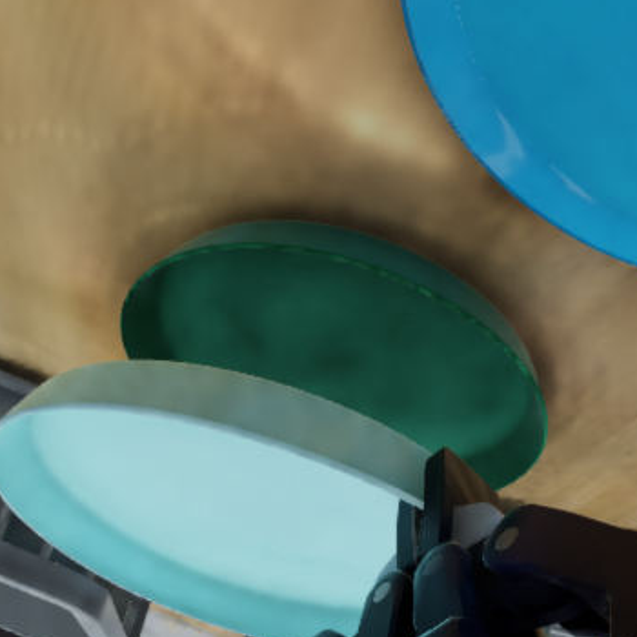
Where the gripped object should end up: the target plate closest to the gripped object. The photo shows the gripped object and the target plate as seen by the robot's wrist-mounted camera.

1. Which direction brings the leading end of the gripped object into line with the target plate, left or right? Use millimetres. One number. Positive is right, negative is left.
10.5
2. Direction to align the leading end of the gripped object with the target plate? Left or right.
Right
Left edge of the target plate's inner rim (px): (123, 334)
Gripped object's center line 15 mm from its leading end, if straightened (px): (247, 552)
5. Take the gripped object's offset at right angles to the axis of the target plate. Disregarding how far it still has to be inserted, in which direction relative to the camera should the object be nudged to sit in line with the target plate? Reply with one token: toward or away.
away
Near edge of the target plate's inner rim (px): (375, 271)
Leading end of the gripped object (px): (260, 511)
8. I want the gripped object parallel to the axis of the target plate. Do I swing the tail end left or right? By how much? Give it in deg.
1 degree left
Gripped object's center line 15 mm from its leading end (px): (248, 551)
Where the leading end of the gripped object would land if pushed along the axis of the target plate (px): (311, 361)
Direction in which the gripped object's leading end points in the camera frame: [0.15, -0.82, 0.55]
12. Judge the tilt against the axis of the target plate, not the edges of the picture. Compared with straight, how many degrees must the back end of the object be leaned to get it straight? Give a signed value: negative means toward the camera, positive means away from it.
+3°
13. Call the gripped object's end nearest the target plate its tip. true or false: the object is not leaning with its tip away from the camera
false
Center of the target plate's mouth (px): (324, 403)
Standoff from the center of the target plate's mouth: 63.1 mm
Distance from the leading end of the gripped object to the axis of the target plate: 29.6 mm
